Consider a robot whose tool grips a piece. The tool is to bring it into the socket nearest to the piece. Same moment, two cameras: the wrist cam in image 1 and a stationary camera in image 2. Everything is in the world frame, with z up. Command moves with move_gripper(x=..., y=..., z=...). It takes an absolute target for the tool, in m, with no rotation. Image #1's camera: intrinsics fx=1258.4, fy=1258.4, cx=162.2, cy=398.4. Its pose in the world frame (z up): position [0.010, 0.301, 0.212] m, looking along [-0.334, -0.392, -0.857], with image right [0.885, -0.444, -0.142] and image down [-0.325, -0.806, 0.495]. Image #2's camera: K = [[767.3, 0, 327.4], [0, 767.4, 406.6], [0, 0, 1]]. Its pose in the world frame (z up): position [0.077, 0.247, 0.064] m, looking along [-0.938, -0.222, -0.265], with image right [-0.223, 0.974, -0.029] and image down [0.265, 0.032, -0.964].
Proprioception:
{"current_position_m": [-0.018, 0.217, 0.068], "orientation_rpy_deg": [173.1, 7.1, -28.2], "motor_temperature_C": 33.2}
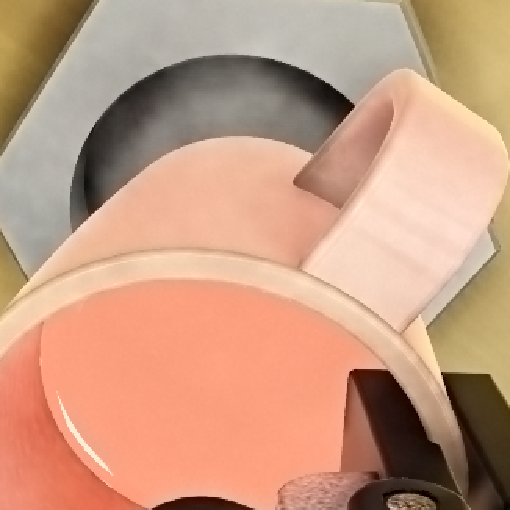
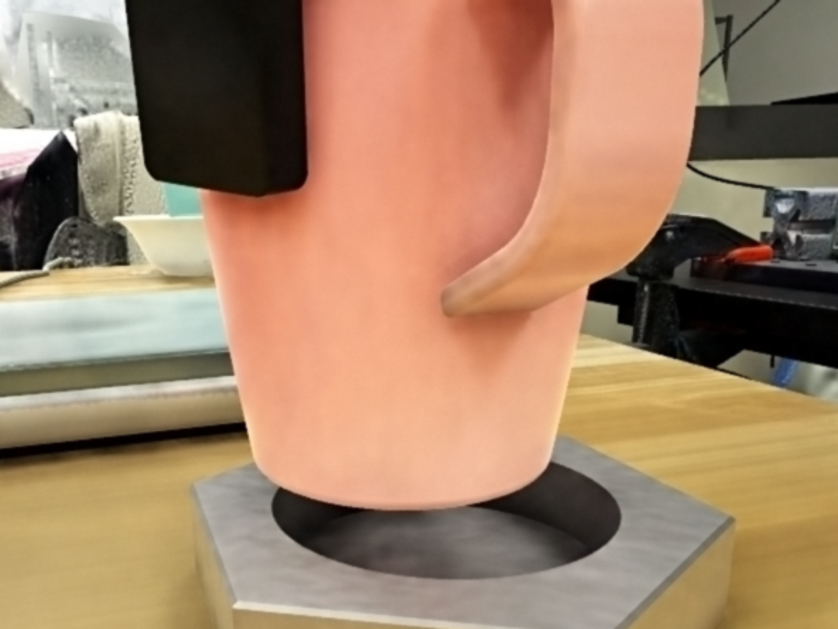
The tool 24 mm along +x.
move_gripper(x=0.006, y=0.217, z=0.068)
